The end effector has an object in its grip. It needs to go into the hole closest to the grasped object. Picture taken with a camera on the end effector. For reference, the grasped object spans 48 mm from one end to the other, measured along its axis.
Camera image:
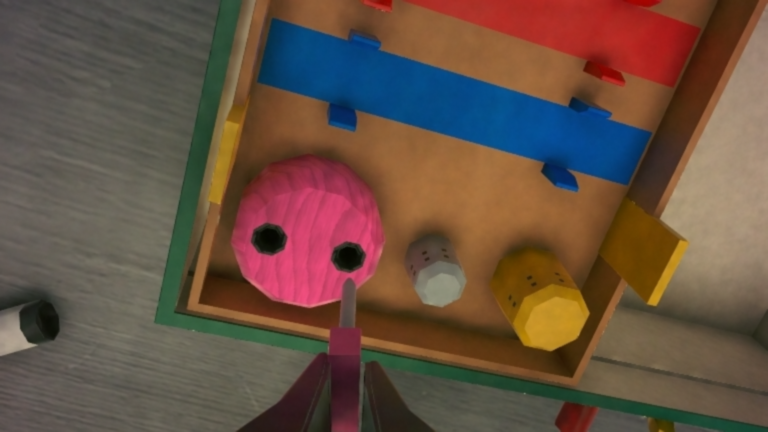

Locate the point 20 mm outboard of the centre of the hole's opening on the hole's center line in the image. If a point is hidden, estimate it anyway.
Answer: (353, 290)
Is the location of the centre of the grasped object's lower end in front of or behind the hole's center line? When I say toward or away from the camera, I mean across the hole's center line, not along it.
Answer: behind
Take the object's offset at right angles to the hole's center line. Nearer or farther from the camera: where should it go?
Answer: nearer
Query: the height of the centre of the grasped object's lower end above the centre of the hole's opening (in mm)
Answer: 10
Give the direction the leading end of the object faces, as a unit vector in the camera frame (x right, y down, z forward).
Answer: [-0.02, -0.44, 0.90]
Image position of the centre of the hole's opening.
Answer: (348, 257)
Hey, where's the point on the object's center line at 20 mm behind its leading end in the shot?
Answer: (347, 320)
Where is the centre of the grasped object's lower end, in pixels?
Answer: (349, 279)
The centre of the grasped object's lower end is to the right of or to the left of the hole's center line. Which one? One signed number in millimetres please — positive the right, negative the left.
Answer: -1
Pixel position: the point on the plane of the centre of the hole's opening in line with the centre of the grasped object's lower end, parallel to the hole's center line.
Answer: (347, 264)
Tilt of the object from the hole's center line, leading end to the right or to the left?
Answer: right
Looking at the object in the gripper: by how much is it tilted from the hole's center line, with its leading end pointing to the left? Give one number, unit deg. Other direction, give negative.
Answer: -6
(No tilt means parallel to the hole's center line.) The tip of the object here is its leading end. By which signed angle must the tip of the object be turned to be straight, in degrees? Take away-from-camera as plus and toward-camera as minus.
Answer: +2°
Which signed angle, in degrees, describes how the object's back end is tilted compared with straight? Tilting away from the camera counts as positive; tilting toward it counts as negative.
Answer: +2°
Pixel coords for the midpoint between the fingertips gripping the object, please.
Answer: (345, 352)
